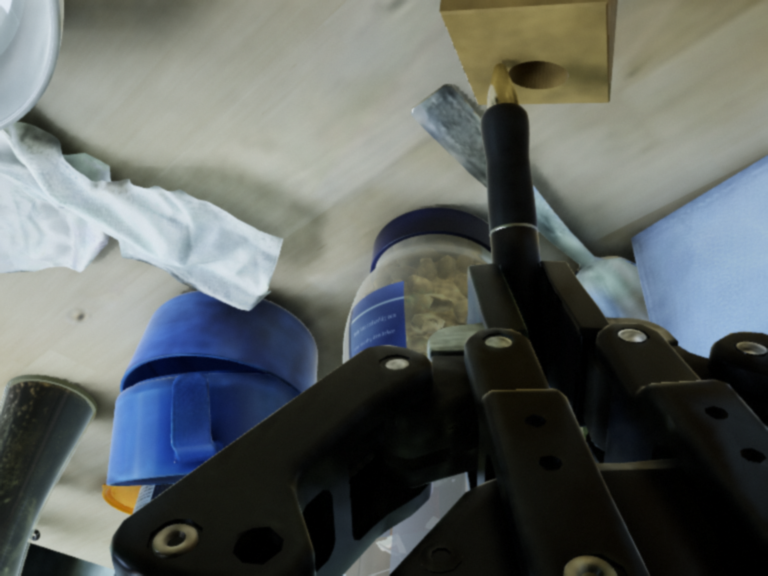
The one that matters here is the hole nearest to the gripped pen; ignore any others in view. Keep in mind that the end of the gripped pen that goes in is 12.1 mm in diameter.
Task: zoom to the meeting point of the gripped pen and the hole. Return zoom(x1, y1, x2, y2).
zoom(340, 20, 620, 300)
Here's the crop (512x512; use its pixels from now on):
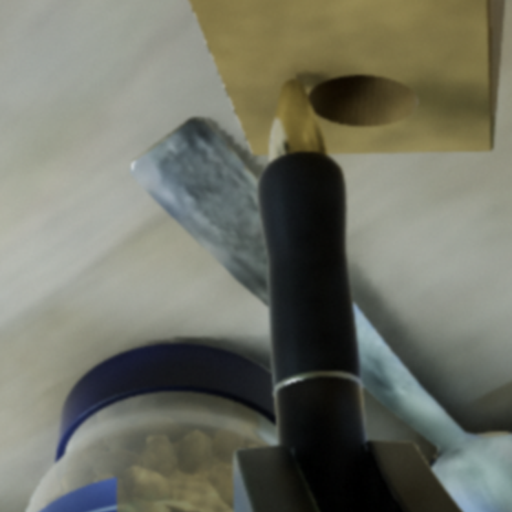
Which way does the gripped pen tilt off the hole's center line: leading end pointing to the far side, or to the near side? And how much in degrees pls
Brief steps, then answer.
If it were straight, the gripped pen would be seen about 62° from end-on
It's seen about 56° from end-on
Its tail end leans 62 - 56 = 6° to the near side, so its leading end points to the far side
Answer: 6° to the far side
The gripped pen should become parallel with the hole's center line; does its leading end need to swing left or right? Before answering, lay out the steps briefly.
Leading end at [292, 84]
50 mm back along its center line: [320, 414]
If it were straight, that would be at [255, 426]
The difference has a component of 63.3 px right
At about 7.63 px/mm, that's 63.3 / 7.63 = 8.3 mm
Its tail end leans asin(8.3 / 50) = 10° that way, so its leading end points left
Answer: Right
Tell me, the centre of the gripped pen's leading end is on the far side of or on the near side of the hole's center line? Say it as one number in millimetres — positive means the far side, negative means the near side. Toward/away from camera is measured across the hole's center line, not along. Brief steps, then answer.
Leading end at [292, 84], hole at [362, 101]
Gap along the axis ≈ 1.2 mm
Pushed straight in, it lands at [292, 76]
Its miss has a component of 22.0 px to the near side
Scale that way ≈ 3.37 px/mm
Offset = 22.0 / 3.37 = 6.5 mm
Answer: -6.5
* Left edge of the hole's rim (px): [307, 99]
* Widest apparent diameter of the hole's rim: 110 px
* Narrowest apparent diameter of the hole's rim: 51 px
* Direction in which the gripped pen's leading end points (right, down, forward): [-0.02, -0.95, 0.30]
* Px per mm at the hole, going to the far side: 3.3
